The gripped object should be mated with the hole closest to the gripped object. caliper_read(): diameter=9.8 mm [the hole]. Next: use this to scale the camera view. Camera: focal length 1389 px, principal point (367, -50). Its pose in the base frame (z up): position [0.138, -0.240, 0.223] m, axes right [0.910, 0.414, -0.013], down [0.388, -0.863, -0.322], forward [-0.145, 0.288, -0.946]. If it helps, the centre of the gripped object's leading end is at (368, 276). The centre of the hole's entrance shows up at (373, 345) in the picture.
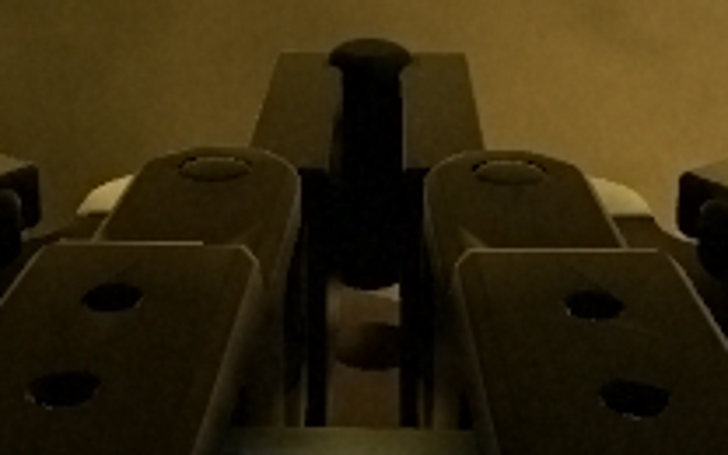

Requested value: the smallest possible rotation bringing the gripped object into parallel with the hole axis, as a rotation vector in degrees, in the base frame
[-1, 0, 0]

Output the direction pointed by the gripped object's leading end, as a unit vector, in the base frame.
[0.33, -0.77, -0.55]

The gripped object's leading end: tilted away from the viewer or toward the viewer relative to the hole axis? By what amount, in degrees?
Away, 0.7°

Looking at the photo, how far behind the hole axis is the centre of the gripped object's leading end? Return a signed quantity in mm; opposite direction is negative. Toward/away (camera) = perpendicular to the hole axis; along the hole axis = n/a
-3.4

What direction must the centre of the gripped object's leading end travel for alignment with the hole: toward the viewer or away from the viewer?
Away
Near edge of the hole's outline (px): (373, 370)
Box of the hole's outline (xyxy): [328, 322, 420, 370]
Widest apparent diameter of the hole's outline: 92 px
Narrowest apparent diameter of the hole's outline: 47 px
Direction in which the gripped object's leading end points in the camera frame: [-0.01, 0.97, 0.25]
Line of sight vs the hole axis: 60.2°
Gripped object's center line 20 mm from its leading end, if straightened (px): (368, 91)
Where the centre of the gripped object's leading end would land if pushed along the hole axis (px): (368, 362)
